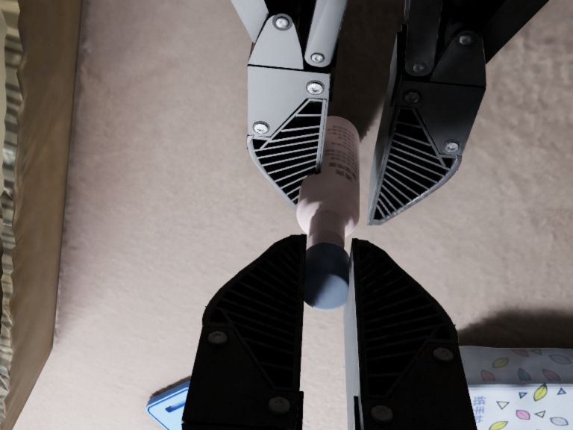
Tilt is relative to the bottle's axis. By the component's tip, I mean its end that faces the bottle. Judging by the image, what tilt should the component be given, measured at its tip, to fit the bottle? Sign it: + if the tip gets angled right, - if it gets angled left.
2°

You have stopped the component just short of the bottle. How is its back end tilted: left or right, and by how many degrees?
Right, 2°

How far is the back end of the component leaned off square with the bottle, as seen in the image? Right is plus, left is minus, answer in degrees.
2°

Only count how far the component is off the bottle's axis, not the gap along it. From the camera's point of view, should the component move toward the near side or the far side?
Toward the near side.
